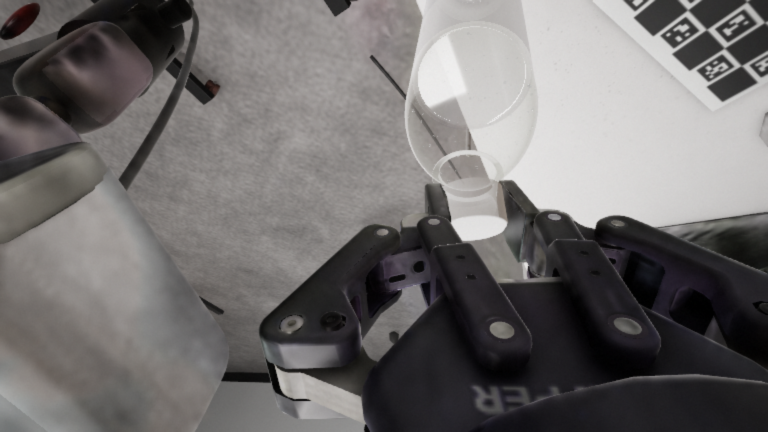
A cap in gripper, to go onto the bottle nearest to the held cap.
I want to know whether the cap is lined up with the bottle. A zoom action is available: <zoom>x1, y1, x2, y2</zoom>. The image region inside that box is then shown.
<zoom>400, 140, 540, 280</zoom>
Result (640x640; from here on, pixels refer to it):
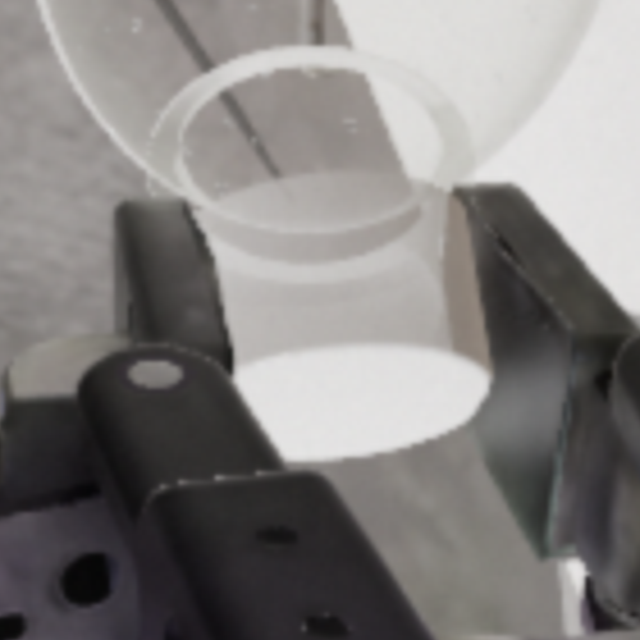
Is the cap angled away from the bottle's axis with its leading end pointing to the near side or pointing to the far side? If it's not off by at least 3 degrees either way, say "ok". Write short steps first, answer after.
Leading end at (315, 244)
10 mm back along its center line: (326, 335)
If it were straight, that would be at (313, 321)
The difference has a component of 18.2 px to the far side
At about 6.61 px/mm, that's 18.2 / 6.61 = 2.8 mm
Its back end leans asin(2.8 / 10) = 16° that way, so its leading end points to the near side
Final answer: near side
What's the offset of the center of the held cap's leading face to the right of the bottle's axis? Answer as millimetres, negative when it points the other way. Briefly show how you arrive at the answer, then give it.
Leading end at (315, 244), bottle at (307, 181)
Gap along the axis ≈ 8.9 mm
Pushed straight on, it lands at (316, 181)
Its miss has a component of 9.2 px right
Scale that way ≈ 9.92 px/mm
Offset = 9.2 / 9.92 = 0.9 mm
Final answer: 0.9
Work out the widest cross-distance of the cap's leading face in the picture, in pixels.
304 px
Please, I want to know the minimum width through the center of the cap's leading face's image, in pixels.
132 px
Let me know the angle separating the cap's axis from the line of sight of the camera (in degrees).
64 degrees
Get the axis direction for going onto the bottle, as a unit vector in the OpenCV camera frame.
[0.16, -0.77, 0.61]
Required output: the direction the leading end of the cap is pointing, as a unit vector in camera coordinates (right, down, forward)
[-0.02, -0.91, 0.40]
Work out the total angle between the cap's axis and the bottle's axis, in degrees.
18 degrees
